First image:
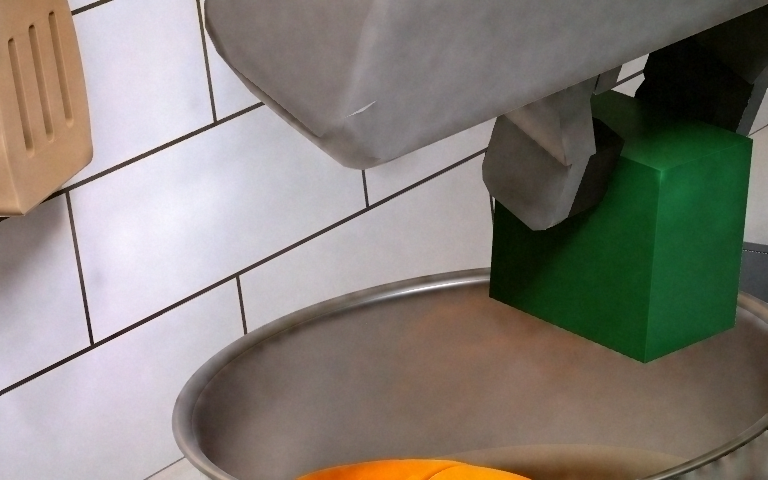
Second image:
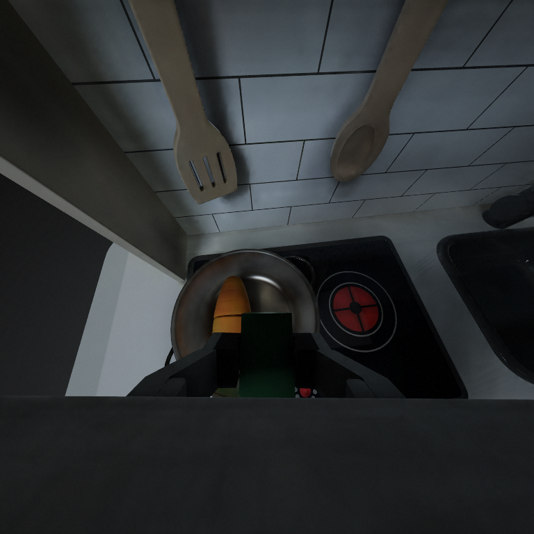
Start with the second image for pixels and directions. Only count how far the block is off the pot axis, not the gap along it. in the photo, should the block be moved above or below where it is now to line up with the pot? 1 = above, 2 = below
1
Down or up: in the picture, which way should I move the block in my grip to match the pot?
up
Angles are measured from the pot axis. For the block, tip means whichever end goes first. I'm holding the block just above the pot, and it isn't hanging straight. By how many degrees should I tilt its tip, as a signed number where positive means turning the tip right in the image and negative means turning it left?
5°
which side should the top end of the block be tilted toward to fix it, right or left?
left
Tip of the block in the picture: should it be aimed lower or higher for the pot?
lower
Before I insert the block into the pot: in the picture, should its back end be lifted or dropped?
Lifted
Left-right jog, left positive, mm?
13.9 mm
